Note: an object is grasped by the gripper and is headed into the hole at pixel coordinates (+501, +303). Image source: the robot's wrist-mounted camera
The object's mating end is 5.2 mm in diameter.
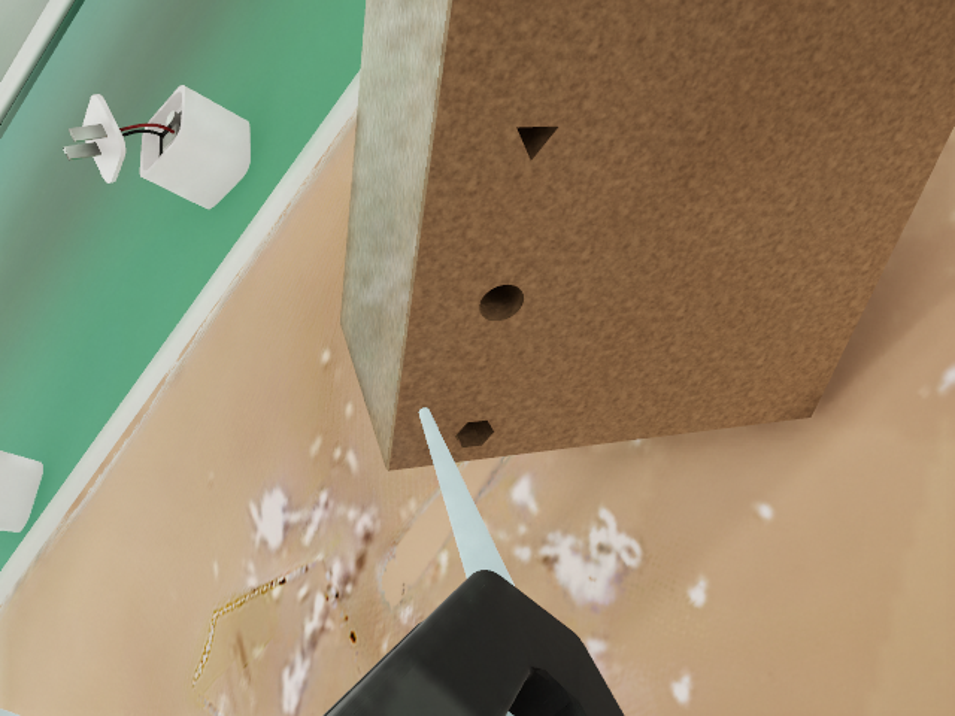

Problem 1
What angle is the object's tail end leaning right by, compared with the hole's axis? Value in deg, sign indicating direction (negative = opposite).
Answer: 1

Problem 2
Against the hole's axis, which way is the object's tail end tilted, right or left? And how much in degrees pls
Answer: 1° right

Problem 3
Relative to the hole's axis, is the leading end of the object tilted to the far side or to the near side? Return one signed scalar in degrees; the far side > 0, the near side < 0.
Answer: 1

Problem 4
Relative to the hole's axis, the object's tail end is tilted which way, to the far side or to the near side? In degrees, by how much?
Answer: 1° to the near side

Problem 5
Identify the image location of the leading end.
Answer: [423, 411]

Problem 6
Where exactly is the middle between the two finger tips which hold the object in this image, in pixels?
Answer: [495, 634]

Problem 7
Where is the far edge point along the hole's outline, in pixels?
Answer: [507, 318]

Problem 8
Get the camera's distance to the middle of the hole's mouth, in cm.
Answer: 15.5 cm

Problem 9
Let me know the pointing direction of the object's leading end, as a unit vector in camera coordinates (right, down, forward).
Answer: [-0.30, -0.65, 0.70]

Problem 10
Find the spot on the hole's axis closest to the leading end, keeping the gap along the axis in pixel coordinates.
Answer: [534, 370]

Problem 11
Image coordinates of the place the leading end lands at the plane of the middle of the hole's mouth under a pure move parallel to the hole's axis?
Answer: [398, 341]
